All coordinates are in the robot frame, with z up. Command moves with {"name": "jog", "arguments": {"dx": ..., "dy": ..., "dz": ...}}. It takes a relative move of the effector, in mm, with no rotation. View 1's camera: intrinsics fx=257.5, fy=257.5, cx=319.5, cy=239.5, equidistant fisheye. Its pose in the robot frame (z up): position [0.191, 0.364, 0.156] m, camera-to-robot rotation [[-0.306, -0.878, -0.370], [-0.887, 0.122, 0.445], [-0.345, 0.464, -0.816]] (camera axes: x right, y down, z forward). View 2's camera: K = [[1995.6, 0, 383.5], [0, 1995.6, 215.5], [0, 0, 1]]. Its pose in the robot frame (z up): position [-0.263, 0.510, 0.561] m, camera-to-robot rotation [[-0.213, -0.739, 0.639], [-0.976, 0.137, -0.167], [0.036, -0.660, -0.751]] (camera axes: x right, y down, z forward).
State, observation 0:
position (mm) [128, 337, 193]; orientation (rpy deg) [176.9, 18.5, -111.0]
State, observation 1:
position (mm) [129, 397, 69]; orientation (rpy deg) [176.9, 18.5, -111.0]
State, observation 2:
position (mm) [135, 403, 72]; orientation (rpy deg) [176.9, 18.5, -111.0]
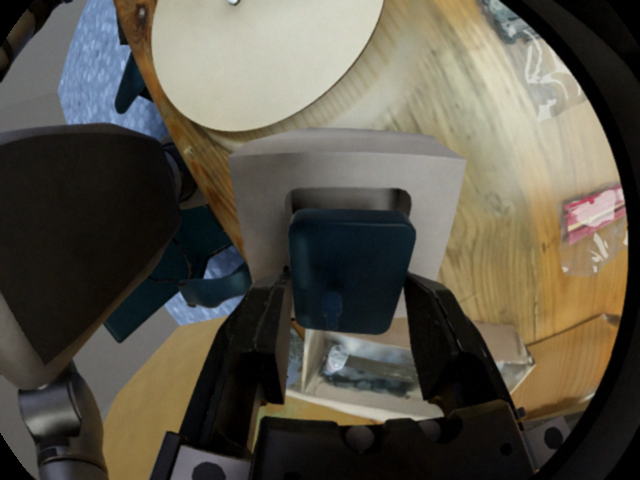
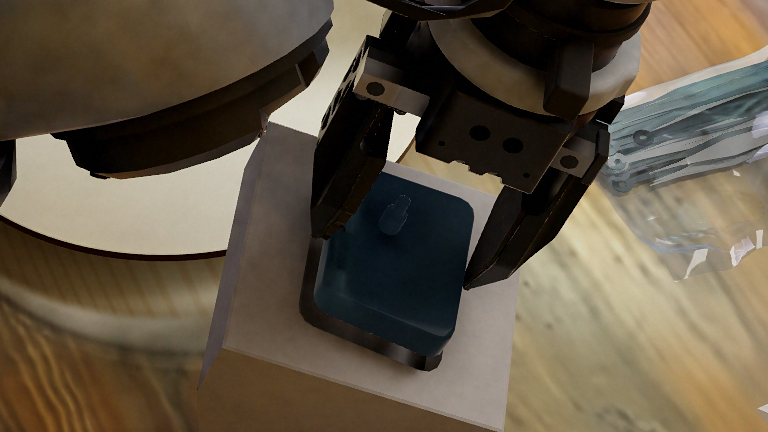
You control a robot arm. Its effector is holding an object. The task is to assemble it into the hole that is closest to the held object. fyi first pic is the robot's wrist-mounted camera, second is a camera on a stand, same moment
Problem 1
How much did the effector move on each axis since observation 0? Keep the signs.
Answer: [7, 66, -121]
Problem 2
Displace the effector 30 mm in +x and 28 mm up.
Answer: {"name": "jog", "arguments": {"dx": 30, "dy": 0, "dz": 28}}
